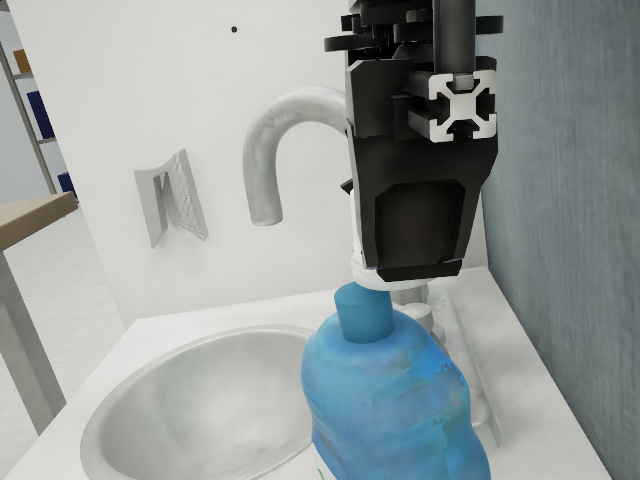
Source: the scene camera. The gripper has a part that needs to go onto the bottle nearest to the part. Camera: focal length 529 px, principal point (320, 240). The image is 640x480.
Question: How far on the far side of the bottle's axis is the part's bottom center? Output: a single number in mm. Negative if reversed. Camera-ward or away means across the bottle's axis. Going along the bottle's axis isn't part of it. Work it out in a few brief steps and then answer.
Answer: Bottom at (399, 271), bottle at (360, 290)
Gap along the axis ≈ 3.9 mm
Pushed straight on, it lands at (401, 284)
Its miss has a component of 1.4 px toward the camera
Scale that way ≈ 1.55 px/mm
Offset = 1.4 / 1.55 = 0.9 mm
Answer: -0.9
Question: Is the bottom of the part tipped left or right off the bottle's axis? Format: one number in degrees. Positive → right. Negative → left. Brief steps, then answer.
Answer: Bottom at (399, 271)
10 mm back along its center line: (394, 236)
If it were straight, that would be at (393, 236)
The difference has a component of 0.4 px right
At about 3.84 px/mm, that's 0.4 / 3.84 = 0.1 mm
Its tail end leans asin(0.1 / 10) = 1° that way, so its bottom points left
Answer: -1
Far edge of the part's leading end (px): (395, 255)
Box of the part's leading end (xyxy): [353, 253, 446, 291]
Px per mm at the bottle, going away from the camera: 1.5
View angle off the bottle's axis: 65°
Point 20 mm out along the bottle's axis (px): (347, 221)
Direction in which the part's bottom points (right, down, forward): [0.19, 0.93, 0.30]
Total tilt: 1°
